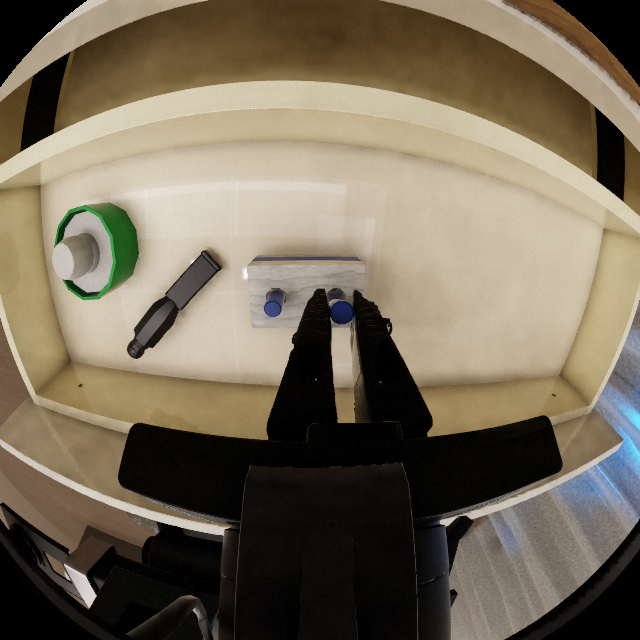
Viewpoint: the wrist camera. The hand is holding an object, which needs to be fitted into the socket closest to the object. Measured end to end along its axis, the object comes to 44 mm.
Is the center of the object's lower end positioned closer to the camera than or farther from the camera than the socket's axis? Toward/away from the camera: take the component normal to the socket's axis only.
Farther
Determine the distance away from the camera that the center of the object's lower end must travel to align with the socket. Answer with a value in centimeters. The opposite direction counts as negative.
-0.28
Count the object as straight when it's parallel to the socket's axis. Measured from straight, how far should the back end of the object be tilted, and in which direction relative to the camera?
19°, away from the camera
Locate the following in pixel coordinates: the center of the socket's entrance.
(336,297)
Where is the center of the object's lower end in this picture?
(335,307)
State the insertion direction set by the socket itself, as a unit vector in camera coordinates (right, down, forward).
[-0.04, -0.40, 0.91]
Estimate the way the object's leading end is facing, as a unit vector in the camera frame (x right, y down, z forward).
[0.00, -0.09, 1.00]
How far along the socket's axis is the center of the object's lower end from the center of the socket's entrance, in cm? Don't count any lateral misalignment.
0.67 cm
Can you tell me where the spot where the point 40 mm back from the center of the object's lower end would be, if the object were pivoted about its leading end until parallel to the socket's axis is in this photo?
(345,345)
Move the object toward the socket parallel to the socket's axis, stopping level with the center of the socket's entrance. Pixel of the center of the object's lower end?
(334,303)
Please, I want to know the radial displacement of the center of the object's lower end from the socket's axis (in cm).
0.32 cm
